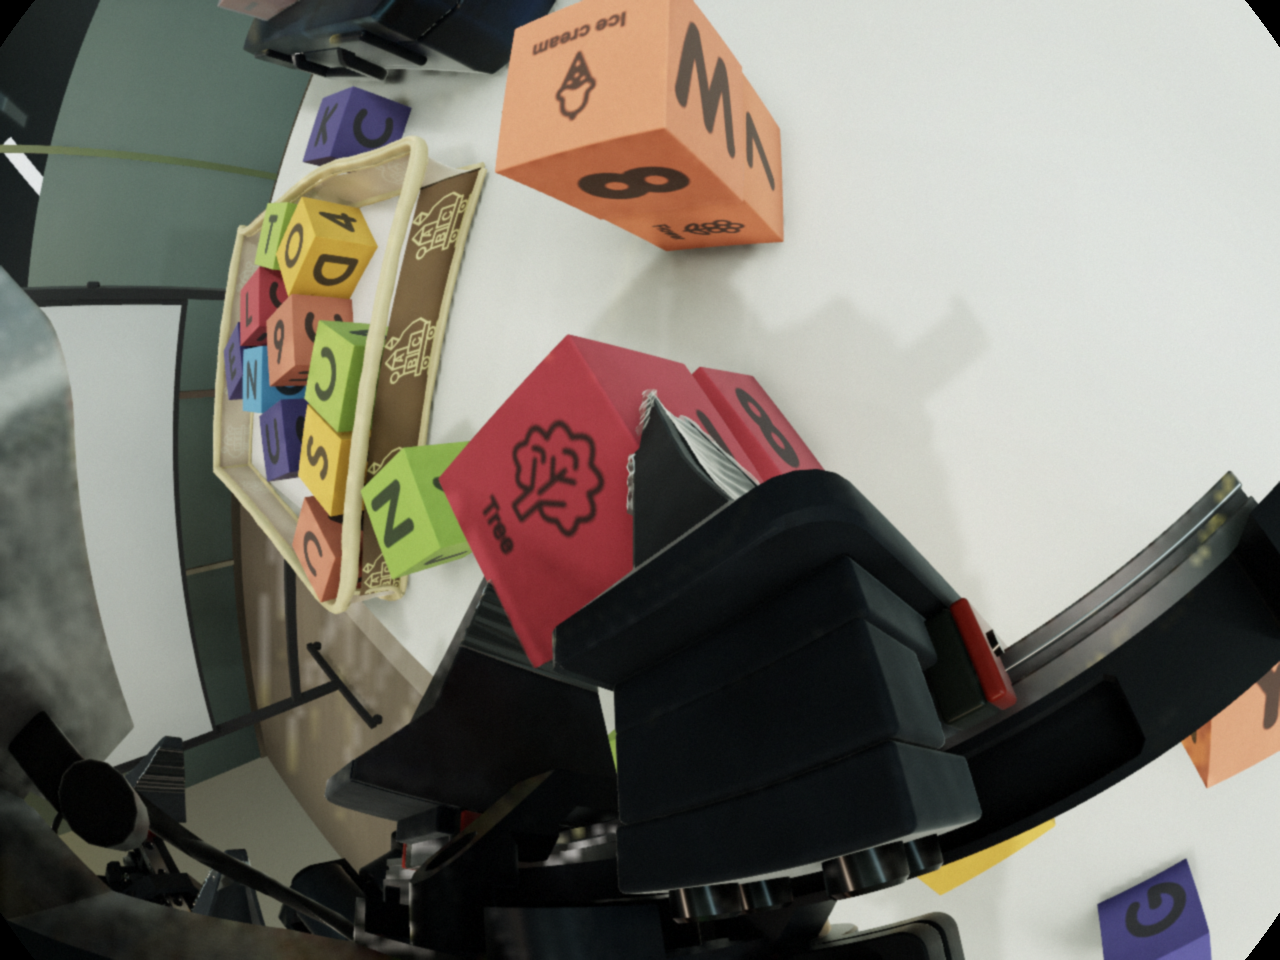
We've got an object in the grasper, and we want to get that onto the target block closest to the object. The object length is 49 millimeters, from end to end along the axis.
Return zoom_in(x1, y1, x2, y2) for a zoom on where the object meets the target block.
zoom_in(390, 330, 880, 820)
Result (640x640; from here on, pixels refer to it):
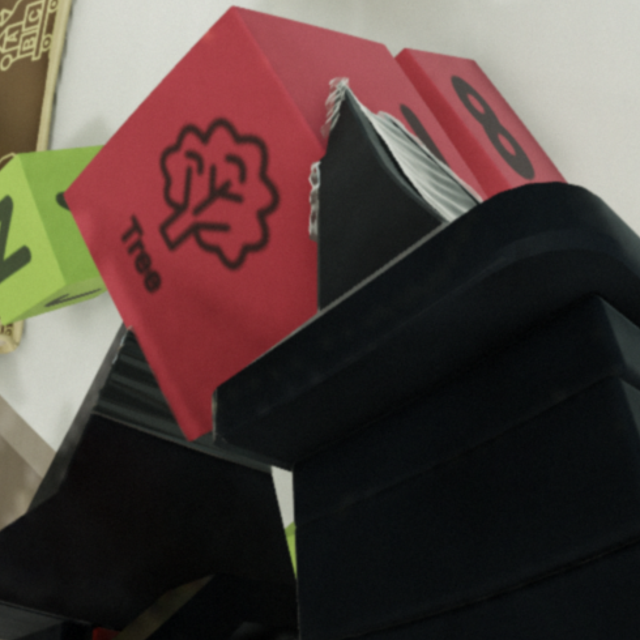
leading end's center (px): (360, 210)
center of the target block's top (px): (391, 201)
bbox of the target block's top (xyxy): [263, 45, 543, 346]
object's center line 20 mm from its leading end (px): (309, 220)
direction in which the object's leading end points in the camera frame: [0.51, -0.07, 0.85]
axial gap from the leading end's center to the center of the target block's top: 14.4 mm
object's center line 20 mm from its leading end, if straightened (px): (310, 226)
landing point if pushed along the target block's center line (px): (389, 201)
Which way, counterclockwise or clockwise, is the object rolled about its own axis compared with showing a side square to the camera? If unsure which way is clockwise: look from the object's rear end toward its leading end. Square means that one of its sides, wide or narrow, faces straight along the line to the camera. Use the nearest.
counterclockwise
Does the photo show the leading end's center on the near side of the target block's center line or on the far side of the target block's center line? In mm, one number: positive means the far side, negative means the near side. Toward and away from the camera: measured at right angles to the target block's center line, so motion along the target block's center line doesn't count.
0.3
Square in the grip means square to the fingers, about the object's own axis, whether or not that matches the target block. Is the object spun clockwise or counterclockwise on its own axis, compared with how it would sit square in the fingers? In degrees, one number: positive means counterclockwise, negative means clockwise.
-2
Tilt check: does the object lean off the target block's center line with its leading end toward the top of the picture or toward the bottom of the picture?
down
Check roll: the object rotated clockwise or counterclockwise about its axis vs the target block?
clockwise
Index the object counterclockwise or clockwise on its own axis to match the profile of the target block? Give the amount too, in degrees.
2° counterclockwise
